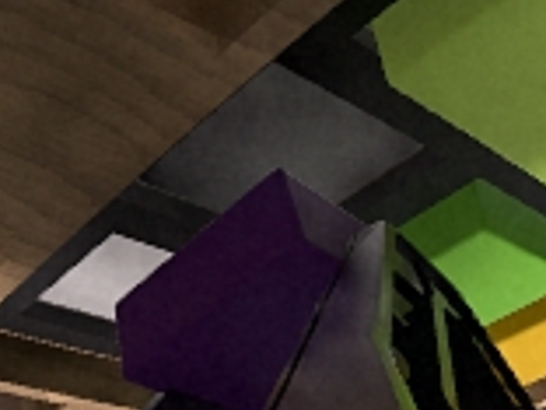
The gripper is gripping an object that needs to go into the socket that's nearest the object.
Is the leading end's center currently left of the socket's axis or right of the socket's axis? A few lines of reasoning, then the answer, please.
Leading end at (270, 280), socket at (282, 177)
Gap along the axis ≈ 12.0 mm
Pushed straight in, it lands at (261, 198)
Its miss has a component of 23.6 px left
Scale that way ≈ 7.93 px/mm
Offset = 23.6 / 7.93 = 3.0 mm
Final answer: Left

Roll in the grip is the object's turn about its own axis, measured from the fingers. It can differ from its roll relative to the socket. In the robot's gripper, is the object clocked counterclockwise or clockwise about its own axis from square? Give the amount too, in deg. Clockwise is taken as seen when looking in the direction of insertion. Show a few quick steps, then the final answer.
Across its leading end, its midline runs from (194, 338) to (356, 215)
Square in the fingers, that would run from (194, 338) to (356, 215)
So it's rolled about 0°
Final answer: 0°

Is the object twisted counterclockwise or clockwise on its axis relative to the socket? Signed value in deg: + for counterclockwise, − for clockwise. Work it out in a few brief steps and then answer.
Across its leading end, its midline runs from (194, 338) to (356, 215)
Matched to the socket, that would run from (204, 342) to (346, 209)
So it's rolled about 7° clockwise
Final answer: -7

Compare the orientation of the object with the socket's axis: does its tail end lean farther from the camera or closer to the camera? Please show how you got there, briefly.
If it were straight, the object would be seen about 62° from end-on
It's seen about 52° from end-on
Its tail end leans 62 - 52 = 10° closer to the camera, so its leading end points farther from the camera
Final answer: Closer

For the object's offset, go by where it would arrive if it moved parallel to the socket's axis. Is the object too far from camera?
Yes

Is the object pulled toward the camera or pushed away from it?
pushed

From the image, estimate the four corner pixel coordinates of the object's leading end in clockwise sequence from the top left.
(111, 302), (277, 162), (420, 258), (266, 367)

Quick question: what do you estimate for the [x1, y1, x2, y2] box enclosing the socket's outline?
[115, 60, 447, 260]

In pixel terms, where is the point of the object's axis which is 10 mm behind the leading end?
(289, 348)

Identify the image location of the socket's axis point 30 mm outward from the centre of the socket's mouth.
(313, 408)

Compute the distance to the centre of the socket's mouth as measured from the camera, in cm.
9.8 cm

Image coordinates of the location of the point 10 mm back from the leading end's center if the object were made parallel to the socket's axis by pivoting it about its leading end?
(279, 357)
